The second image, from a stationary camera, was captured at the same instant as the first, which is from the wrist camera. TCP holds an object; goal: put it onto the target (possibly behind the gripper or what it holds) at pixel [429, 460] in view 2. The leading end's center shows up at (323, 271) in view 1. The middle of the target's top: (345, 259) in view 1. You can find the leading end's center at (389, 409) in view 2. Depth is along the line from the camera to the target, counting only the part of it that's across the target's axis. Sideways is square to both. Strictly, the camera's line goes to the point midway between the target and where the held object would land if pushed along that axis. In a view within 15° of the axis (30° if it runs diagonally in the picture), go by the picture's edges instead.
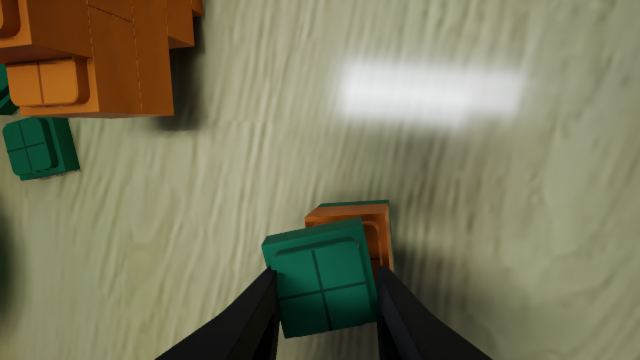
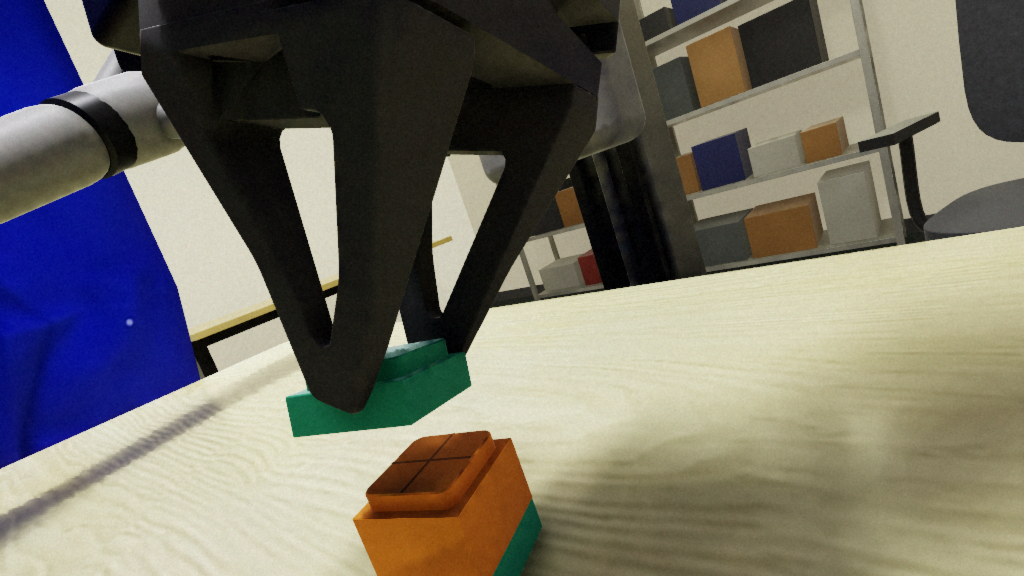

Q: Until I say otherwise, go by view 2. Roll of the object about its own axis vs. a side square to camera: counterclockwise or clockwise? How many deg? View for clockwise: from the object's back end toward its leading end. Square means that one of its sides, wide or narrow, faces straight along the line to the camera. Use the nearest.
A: clockwise, 36°
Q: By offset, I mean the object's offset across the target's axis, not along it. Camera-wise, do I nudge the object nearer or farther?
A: farther
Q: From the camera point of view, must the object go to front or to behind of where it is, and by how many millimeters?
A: To behind, 1.6 mm
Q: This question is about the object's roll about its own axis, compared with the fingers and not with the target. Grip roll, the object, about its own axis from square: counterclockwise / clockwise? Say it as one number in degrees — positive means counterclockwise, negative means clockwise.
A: +12
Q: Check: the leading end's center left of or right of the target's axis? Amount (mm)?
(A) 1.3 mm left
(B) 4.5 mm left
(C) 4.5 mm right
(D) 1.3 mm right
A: B
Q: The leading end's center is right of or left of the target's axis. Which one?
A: left
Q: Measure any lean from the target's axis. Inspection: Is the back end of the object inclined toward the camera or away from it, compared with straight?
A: The back end is inclined 7° away from the camera.
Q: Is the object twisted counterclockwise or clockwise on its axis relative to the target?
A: counterclockwise
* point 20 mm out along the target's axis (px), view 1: (334, 280)
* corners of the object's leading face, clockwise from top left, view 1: (266, 235), (360, 216), (379, 306), (288, 323)
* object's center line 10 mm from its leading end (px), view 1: (322, 284)
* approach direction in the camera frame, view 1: [0.23, -0.13, 0.96]
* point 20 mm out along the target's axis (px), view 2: (402, 391)
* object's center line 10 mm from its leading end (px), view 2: (381, 370)
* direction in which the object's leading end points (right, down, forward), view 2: [0.20, 0.98, 0.01]
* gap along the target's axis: 17.5 mm
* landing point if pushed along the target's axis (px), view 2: (414, 470)
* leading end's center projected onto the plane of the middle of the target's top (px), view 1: (333, 254)
